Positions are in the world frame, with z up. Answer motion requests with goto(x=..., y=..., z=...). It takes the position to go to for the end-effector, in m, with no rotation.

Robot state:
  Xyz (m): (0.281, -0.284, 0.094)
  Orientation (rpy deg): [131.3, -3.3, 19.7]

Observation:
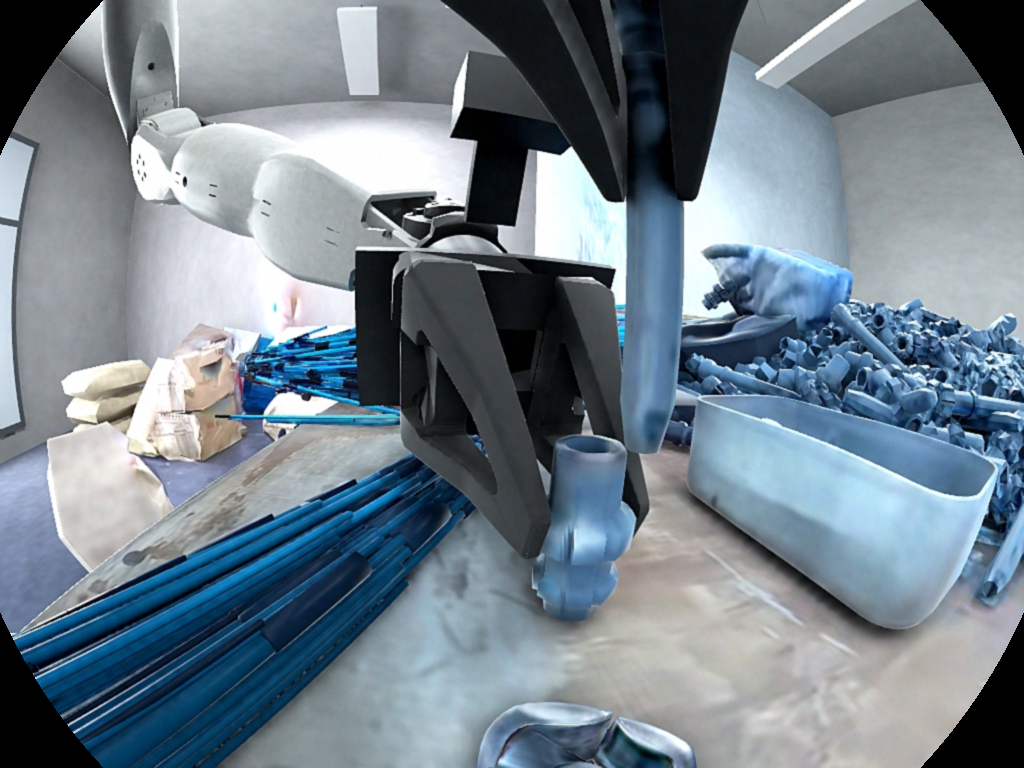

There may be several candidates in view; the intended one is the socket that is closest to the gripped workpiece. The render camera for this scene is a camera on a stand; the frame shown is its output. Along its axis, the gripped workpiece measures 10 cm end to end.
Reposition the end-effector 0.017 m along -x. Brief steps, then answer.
Now at (0.281, -0.284, 0.094)
Move by (-0.017, 0.000, 0.000)
x: 0.281 - 0.017 = 0.264
y: -0.284 + 0.000 = -0.284
z: 0.094 + 0.000 = 0.094
Answer: goto(x=0.264, y=-0.284, z=0.094)
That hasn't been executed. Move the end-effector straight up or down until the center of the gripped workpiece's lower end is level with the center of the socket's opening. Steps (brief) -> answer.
Now at (0.281, -0.284, 0.094)
Move by (0.000, 0.000, -0.001)
x: 0.281 + 0.000 = 0.281
y: -0.284 + 0.000 = -0.284
z: 0.094 - 0.001 = 0.093
Answer: goto(x=0.281, y=-0.284, z=0.093)
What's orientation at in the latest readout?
[131.3, -3.3, 19.7]
